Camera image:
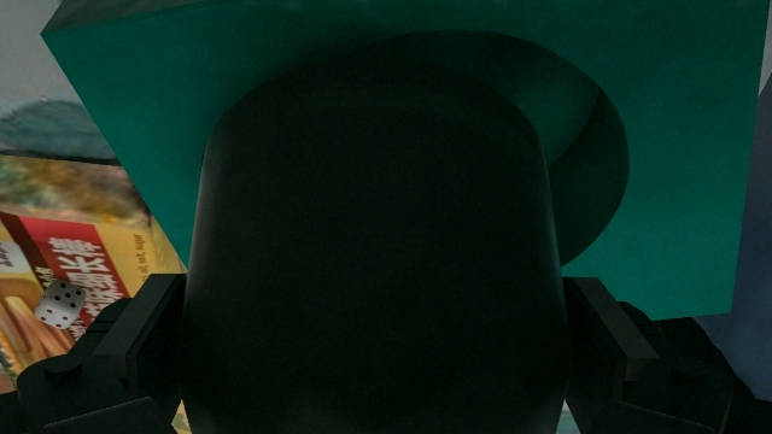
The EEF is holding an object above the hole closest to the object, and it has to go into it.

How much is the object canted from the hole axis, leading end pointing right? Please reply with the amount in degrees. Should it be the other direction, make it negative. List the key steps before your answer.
Leading end at [374, 193]
50 mm back along its center line: [375, 398]
If it were straight, that would be at [359, 383]
The difference has a component of 14.9 px right
At about 5.53 px/mm, that's 14.9 / 5.53 = 2.7 mm
Its tail end leans asin(2.7 / 50) = 3° that way, so its leading end points left
So: -3
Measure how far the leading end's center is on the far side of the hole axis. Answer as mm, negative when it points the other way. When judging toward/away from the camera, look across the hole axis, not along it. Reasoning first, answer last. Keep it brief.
Leading end at [374, 193], hole at [447, 185]
Gap along the axis ≈ 4.9 mm
Pushed straight in, it lands at [376, 178]
Its miss has a component of 5.2 px to the near side
Scale that way ≈ 3.23 px/mm
Offset = 5.2 / 3.23 = 1.6 mm
So: -1.6
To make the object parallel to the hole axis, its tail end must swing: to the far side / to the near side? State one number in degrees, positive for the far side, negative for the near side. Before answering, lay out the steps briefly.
If it were straight, the object would be seen about 43° from end-on
It's seen about 49° from end-on
Its tail end leans 49 - 43 = 6° to the far side, so its leading end points to the near side
So: -6
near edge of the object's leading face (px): [372, 56]
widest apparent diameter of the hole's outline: 359 px
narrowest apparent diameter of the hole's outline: 267 px
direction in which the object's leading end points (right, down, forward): [-0.01, -0.77, 0.64]
